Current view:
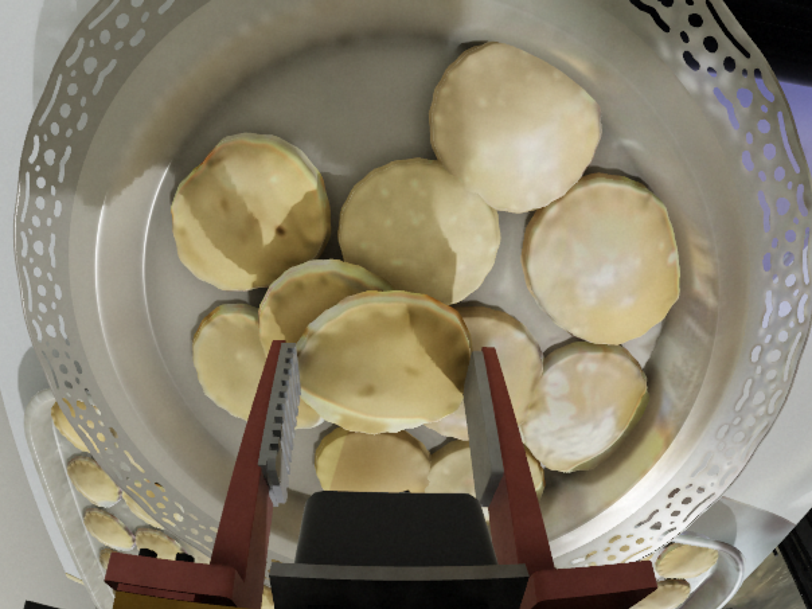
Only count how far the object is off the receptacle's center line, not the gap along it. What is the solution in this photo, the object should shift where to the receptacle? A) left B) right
A
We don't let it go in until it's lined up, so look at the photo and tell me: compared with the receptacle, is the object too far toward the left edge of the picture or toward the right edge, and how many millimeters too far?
Toward the right edge, 1 mm
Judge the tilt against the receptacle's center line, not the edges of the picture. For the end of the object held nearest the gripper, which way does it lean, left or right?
right
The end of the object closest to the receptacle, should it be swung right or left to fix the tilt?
It should be swung right.
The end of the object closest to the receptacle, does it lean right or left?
It leans left.
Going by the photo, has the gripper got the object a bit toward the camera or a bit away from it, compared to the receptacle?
A bit away from the camera, 1 mm.
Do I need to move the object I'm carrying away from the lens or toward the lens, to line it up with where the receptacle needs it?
I need to move it toward the lens.
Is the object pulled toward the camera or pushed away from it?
pushed
